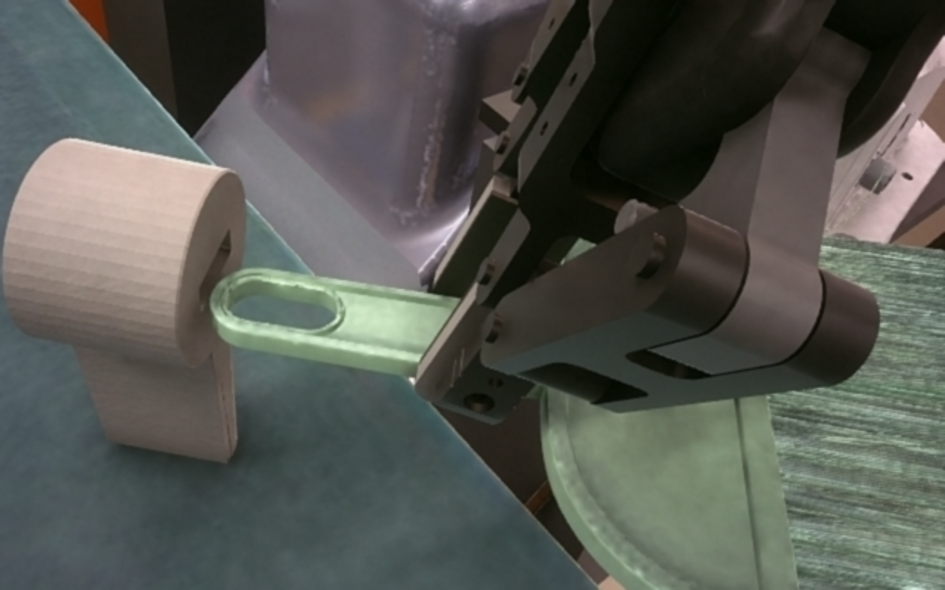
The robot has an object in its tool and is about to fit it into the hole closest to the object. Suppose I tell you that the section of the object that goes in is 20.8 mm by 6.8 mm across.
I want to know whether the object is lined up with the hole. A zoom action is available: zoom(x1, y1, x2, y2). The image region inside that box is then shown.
zoom(40, 90, 460, 510)
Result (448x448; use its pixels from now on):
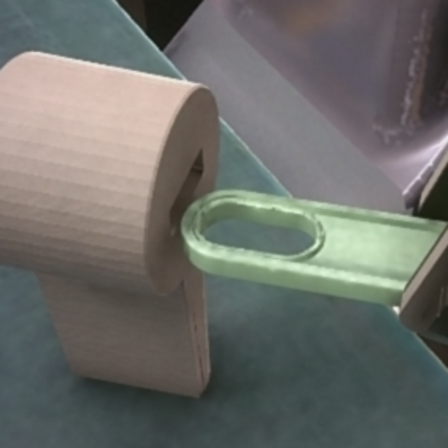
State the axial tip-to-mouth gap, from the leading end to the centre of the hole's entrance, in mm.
3.1
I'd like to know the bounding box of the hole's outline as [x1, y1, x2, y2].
[168, 145, 204, 238]
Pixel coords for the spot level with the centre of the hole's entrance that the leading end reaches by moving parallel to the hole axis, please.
(170, 221)
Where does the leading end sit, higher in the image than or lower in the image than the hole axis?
lower
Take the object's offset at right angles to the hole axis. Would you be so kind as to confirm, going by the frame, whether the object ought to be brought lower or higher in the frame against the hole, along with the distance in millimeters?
Higher, 7.4 mm
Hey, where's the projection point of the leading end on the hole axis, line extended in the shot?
(200, 193)
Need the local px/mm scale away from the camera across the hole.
1.2
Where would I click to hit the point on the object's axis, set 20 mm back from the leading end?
(274, 239)
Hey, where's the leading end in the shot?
(184, 224)
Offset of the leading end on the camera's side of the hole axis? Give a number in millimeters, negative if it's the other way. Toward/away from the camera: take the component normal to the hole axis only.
8.1
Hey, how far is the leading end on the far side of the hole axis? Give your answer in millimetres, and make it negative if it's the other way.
-8.1
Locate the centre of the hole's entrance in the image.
(187, 191)
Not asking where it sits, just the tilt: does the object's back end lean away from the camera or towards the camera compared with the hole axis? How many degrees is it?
1° towards
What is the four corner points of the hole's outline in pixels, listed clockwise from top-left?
(202, 145), (204, 171), (171, 238), (168, 213)
